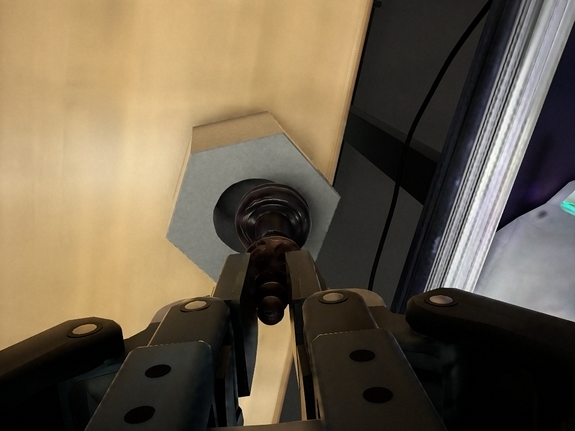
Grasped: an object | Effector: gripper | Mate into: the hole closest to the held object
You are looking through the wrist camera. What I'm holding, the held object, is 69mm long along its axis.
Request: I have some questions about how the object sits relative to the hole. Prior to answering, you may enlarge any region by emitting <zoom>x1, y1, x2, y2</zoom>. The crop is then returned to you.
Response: <zoom>140, 120, 380, 360</zoom>
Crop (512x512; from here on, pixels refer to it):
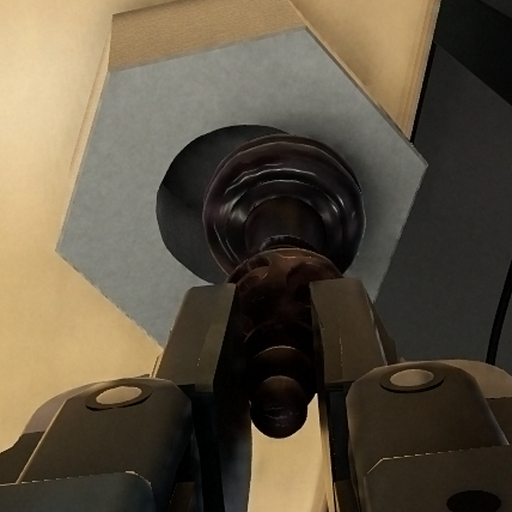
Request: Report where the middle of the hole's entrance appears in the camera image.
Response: [244, 208]
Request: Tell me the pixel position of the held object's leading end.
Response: [284, 206]
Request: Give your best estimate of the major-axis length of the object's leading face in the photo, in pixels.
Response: 158
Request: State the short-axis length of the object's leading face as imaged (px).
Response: 146
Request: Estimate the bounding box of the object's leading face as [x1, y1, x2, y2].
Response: [205, 131, 362, 278]
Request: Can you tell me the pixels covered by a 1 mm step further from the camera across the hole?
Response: 5.2
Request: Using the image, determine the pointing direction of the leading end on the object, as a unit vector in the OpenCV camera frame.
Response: [-0.02, -0.37, 0.93]
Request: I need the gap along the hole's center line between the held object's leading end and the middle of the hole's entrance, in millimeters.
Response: 3.3
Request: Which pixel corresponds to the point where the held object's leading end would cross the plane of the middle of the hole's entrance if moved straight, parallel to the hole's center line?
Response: [282, 200]
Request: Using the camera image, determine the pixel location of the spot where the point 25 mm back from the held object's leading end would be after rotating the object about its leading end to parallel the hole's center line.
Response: [305, 262]
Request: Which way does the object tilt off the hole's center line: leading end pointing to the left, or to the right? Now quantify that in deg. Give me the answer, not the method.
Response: 7.8 degrees right
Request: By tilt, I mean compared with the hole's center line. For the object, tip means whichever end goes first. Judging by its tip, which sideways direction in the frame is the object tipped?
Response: Right
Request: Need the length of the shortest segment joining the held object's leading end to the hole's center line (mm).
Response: 6.9
